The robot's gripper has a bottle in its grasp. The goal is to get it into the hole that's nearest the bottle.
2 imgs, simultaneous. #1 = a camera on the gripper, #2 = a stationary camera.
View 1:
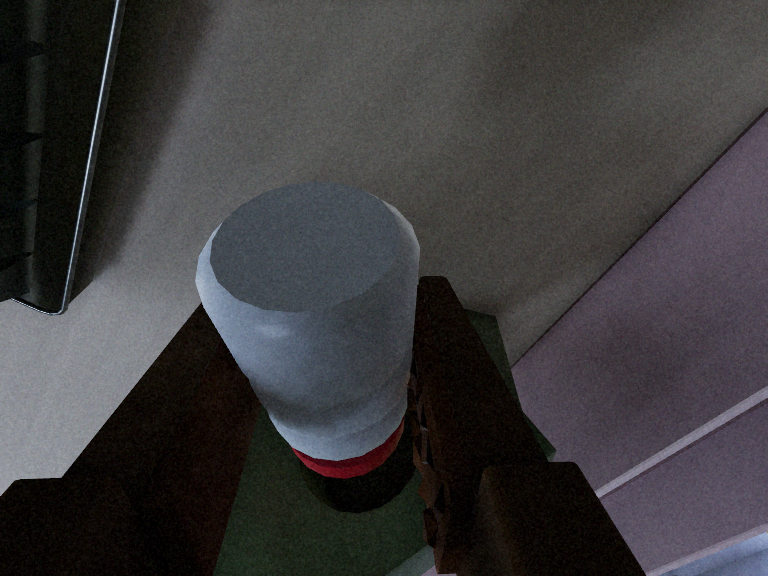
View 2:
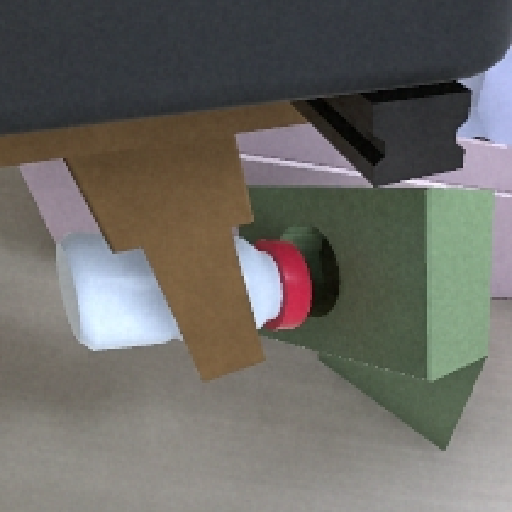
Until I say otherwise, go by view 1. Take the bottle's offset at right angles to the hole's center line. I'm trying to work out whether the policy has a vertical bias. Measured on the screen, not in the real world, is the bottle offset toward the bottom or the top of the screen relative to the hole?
Top
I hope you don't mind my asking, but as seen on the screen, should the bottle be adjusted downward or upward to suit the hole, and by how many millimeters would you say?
Downward, 2.7 mm
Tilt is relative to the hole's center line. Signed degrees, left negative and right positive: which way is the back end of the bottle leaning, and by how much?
+12°
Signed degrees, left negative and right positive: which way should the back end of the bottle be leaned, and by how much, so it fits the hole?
-12°
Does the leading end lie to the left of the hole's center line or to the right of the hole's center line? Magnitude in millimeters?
left, 1.0 mm
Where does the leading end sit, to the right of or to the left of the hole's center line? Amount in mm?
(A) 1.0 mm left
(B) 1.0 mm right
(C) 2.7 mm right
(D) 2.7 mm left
A
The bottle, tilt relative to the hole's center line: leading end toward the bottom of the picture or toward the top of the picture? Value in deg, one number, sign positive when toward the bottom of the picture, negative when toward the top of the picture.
2
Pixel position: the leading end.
(346,417)
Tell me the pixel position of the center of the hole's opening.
(358,440)
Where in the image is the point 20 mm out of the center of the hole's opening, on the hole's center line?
(322,398)
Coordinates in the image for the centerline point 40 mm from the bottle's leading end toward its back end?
(312,265)
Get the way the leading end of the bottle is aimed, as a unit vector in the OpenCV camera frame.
[0.02, 0.64, 0.76]
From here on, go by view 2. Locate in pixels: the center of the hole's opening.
(307,271)
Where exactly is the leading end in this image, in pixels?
(291,285)
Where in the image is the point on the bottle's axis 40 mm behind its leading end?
(94,292)
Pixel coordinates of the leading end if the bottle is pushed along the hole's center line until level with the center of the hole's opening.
(307,282)
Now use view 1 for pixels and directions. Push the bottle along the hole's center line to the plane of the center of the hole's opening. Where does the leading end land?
(354,426)
